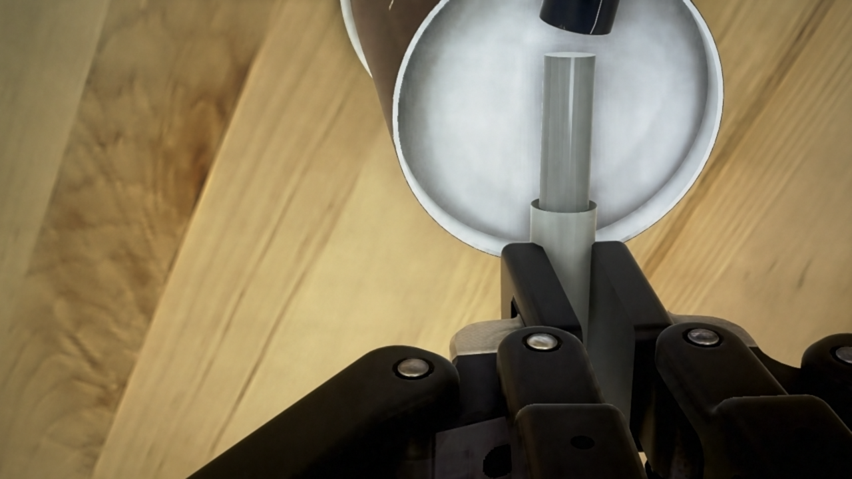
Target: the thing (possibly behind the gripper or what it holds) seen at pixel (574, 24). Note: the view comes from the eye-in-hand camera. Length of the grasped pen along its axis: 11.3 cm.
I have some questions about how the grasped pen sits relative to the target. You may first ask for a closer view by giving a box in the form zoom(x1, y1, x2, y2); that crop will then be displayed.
zoom(410, 0, 710, 300)
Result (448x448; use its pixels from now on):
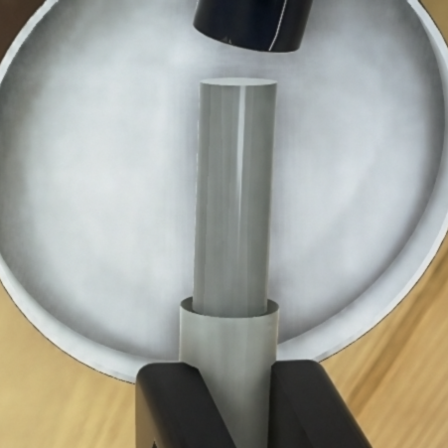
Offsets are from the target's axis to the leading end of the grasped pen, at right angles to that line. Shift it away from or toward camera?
Toward
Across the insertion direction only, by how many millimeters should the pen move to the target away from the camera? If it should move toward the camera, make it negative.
-1.9 mm
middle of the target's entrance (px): [245, 36]
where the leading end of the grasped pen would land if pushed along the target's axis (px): [250, 34]
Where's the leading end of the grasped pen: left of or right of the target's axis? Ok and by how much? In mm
right, 0.4 mm
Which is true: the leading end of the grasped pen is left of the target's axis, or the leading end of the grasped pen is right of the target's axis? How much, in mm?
right, 0.4 mm
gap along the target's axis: 5.6 mm
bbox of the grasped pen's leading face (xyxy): [199, 77, 277, 85]
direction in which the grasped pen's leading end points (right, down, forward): [-0.01, -0.96, -0.29]
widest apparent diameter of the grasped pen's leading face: 78 px
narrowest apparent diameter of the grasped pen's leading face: 8 px
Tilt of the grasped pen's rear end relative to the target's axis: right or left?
right
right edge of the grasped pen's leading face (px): [277, 82]
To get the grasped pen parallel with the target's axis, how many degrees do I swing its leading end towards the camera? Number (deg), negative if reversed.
8.1
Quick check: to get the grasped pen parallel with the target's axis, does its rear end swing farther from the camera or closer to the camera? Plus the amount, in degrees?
farther, 8.1°
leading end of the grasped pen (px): [238, 81]
